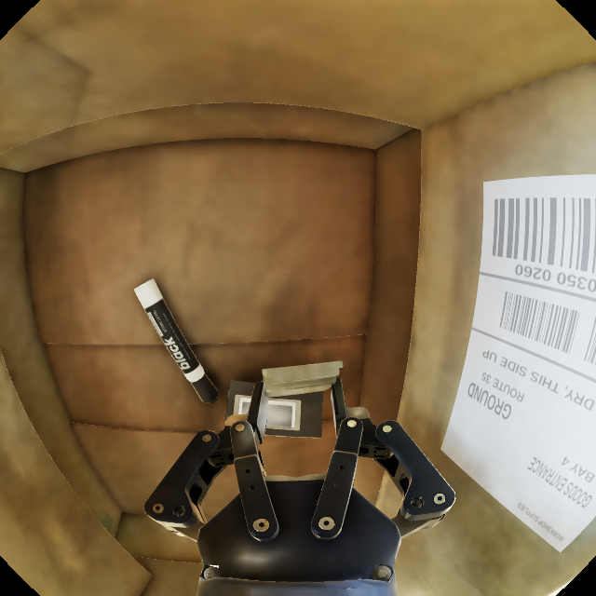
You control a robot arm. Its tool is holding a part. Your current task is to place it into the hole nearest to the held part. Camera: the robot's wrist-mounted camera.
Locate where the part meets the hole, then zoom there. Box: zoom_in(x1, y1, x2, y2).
zoom_in(180, 340, 350, 510)
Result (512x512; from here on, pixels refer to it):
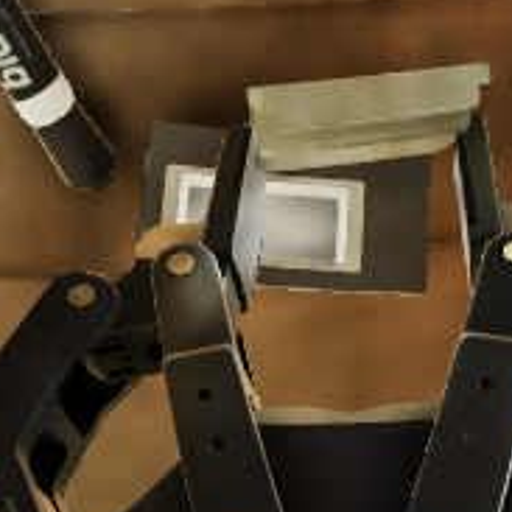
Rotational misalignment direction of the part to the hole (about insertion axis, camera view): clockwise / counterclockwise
counterclockwise
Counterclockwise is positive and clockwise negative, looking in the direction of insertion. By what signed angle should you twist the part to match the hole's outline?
-11°
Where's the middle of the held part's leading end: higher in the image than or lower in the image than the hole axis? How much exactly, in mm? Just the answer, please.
Higher, 19.7 mm
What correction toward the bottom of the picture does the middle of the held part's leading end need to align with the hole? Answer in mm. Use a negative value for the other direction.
+19.7
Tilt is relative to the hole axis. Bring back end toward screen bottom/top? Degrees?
Toward screen top, 15°
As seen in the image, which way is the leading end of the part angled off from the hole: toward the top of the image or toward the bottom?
top
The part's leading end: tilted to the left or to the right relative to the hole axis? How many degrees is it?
Left, 3 deg
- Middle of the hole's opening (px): [262, 219]
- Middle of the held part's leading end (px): [344, 121]
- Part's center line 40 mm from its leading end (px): [379, 128]
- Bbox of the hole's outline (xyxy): [174, 172, 348, 264]
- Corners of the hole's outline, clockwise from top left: [182, 172], [348, 187], [344, 264], [174, 249]
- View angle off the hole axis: 6 deg
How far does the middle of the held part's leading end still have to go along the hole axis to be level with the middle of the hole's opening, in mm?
Unclear from nearly end-on: probably 31 to 54 mm. A look from the side would help.
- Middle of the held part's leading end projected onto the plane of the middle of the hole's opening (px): [330, 150]
